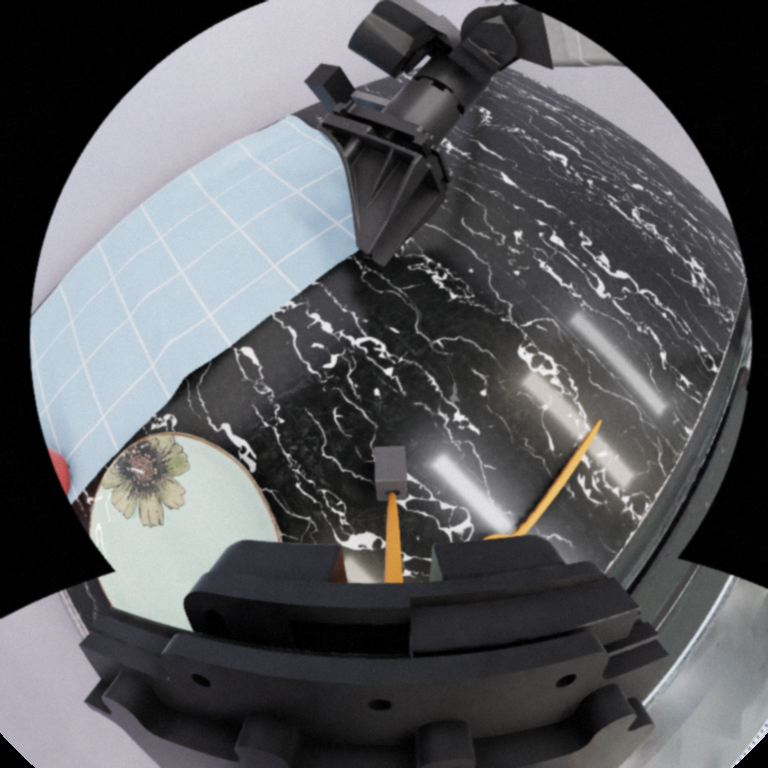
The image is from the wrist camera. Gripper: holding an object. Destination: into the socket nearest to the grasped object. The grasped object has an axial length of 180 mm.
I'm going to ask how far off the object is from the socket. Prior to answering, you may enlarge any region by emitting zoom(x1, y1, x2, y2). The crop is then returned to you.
zoom(350, 450, 450, 550)
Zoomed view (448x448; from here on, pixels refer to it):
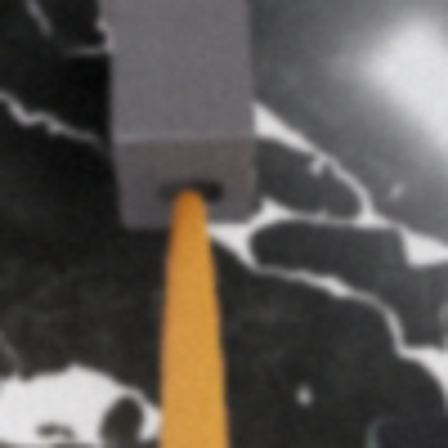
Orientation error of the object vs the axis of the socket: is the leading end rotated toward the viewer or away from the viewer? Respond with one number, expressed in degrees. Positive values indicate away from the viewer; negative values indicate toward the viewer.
24
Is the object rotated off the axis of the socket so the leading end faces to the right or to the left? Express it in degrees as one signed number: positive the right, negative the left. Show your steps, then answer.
Leading end at [188, 194]
30 mm back along its center line: [191, 345]
If it were straight, that would be at [195, 390]
The difference has a component of 2.5 px to the left
At about 7.5 px/mm, that's 2.5 / 7.5 = 0.3 mm
Its tail end leans asin(0.3 / 30) = 1° that way, so its leading end points to the right
Final answer: 1
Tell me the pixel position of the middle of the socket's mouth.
[190, 193]
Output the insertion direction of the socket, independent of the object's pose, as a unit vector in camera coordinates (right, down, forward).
[-0.02, -0.75, 0.66]
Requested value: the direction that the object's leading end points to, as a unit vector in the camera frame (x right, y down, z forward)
[0.01, -0.42, 0.91]
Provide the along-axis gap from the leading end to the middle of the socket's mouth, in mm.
0.9 mm
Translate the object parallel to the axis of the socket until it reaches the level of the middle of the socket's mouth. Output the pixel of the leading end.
[188, 189]
